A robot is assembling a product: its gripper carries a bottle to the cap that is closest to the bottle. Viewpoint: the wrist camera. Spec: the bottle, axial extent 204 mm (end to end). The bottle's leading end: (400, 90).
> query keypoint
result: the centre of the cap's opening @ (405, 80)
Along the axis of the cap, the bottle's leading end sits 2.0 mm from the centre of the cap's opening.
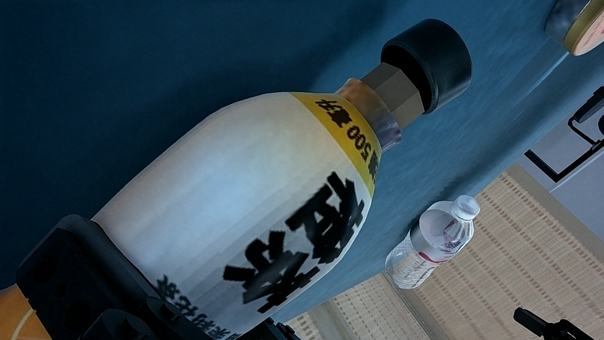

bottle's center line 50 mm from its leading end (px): (292, 175)
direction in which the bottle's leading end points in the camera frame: [0.78, -0.62, 0.08]
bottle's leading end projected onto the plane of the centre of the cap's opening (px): (404, 87)
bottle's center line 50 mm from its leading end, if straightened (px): (284, 163)
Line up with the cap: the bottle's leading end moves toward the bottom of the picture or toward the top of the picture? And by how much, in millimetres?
up, 2 mm
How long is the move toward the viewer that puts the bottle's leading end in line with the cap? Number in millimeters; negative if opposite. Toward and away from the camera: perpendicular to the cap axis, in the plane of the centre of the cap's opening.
+3
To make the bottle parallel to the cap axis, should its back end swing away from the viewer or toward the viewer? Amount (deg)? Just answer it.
toward, 4°
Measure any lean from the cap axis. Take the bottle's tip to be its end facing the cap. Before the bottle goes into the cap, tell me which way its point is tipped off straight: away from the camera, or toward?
Toward
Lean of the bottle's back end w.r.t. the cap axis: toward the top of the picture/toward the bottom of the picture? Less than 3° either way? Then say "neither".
down
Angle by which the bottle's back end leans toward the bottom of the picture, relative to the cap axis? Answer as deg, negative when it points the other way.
+6
